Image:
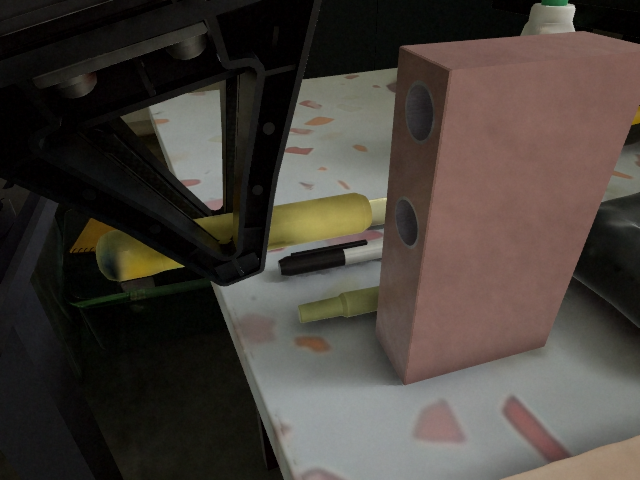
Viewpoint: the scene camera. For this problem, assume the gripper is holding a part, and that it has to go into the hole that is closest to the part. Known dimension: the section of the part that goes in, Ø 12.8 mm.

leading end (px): (366, 211)
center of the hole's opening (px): (406, 222)
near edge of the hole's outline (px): (416, 221)
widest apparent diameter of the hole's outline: 47 px
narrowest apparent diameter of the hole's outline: 20 px
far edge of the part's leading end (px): (359, 212)
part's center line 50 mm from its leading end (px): (205, 239)
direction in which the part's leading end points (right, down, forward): [0.95, -0.18, 0.26]
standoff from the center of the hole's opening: 9.8 mm
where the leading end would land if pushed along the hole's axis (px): (394, 206)
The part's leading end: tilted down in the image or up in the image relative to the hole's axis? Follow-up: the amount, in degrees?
up, 0.3 deg
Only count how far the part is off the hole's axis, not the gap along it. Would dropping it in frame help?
Yes
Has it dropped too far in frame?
No
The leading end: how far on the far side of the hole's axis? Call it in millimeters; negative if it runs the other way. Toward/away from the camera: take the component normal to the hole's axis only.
6.5
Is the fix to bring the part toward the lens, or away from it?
Toward the lens, 6.5 mm.
